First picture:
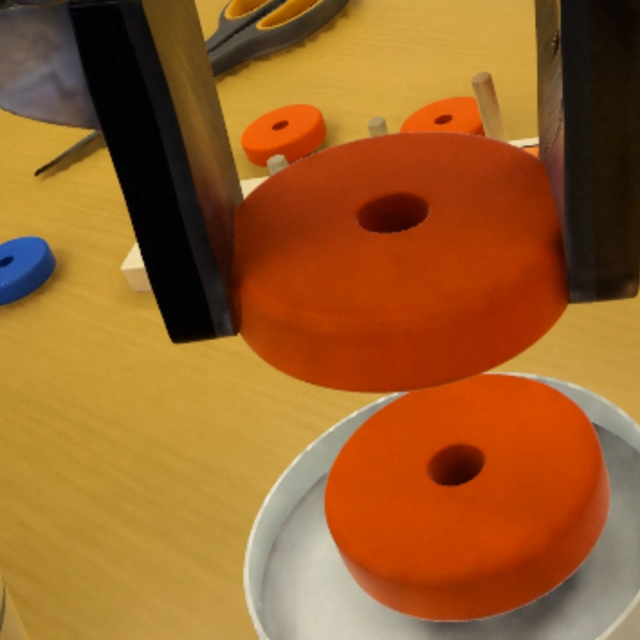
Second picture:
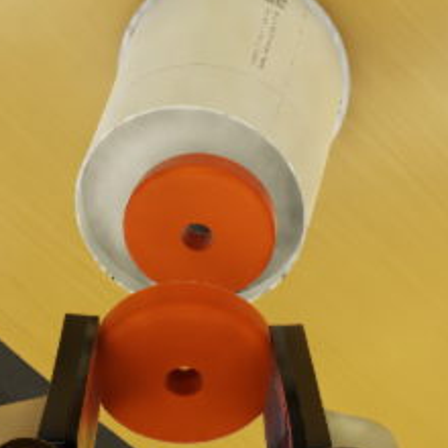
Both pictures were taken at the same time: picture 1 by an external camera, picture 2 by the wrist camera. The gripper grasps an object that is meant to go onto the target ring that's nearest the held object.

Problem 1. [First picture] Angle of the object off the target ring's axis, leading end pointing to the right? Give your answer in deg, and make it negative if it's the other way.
-9
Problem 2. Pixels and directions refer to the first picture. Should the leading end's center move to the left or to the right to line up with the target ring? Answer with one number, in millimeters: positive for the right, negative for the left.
-1
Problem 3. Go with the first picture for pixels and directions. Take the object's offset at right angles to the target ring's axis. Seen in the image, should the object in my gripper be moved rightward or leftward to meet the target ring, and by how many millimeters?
Leftward, 1 mm
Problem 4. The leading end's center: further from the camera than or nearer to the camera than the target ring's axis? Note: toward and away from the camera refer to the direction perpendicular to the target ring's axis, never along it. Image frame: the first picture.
Nearer
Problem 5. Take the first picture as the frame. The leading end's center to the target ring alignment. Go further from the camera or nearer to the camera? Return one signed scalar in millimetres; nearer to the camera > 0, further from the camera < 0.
-8
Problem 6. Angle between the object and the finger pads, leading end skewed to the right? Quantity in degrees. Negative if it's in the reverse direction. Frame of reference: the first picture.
0
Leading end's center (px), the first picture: [404, 288]
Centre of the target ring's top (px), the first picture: [455, 463]
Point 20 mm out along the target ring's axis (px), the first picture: [413, 349]
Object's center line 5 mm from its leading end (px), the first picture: [398, 250]
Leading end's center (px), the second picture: [184, 351]
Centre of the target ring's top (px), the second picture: [196, 237]
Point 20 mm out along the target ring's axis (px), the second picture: [183, 282]
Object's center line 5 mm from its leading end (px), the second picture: [184, 367]
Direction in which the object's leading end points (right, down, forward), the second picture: [-0.05, -0.31, 0.95]
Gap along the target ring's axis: 34 mm
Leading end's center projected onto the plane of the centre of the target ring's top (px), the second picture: [206, 265]
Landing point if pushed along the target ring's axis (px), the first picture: [480, 500]
